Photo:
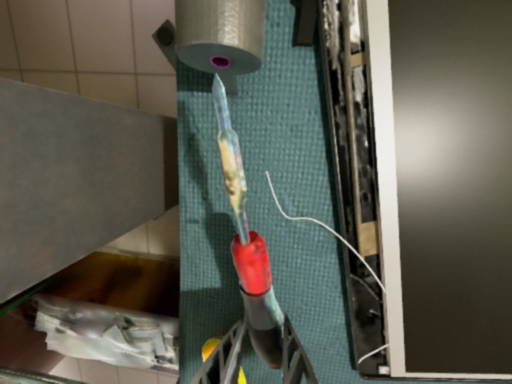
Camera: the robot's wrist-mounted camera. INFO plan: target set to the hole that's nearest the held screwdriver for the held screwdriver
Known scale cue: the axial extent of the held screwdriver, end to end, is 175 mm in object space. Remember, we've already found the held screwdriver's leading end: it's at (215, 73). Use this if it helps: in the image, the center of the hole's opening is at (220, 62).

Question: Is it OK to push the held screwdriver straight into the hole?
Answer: Not yet. Swing the held screwdriver's rear end 15.6° left and 5.5° closer to the camera, pivoting on its leading end. Move the held screwdriver 2.0 mm right and 1.9 mm farther from the camera. Then guide it straight in.
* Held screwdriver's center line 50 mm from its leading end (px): (244, 197)
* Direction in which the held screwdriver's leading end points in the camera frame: [-0.19, -0.91, -0.37]
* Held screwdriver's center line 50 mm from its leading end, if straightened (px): (214, 204)
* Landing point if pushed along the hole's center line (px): (215, 59)
